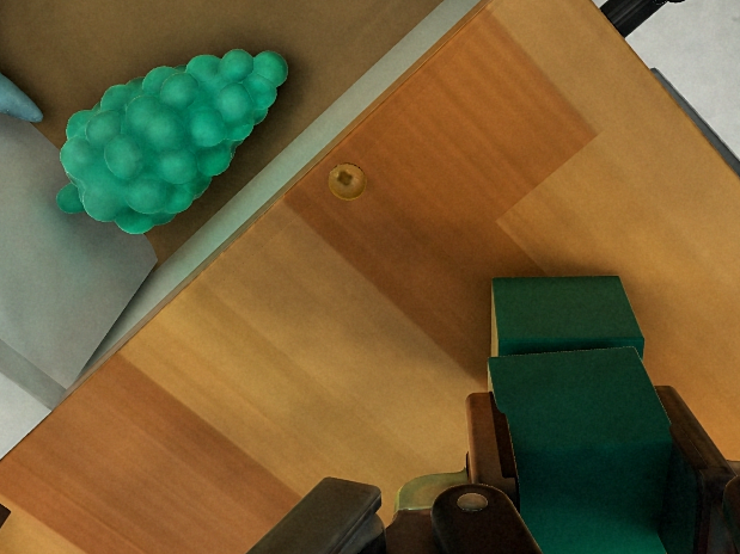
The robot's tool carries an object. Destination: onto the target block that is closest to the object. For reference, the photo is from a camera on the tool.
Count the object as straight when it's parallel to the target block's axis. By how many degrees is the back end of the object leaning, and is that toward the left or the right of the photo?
3°, toward the right.

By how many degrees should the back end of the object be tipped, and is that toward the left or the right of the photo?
3°, toward the left.

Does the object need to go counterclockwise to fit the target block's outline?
No

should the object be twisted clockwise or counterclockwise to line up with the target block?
clockwise

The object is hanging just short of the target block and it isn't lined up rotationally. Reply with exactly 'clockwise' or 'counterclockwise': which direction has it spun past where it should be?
counterclockwise

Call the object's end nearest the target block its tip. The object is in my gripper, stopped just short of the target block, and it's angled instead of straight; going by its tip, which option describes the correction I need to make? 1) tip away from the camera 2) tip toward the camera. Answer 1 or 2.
1

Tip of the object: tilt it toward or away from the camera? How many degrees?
Away, 3°

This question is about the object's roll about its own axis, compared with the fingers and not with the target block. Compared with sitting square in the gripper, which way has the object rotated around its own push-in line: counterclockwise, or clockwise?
It has rotated counterclockwise, by 2 degrees.

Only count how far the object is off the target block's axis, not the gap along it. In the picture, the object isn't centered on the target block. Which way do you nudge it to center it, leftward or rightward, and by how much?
Rightward, 2.1 mm

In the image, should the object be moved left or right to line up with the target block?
Right

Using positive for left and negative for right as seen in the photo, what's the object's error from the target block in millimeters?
+2.1 mm
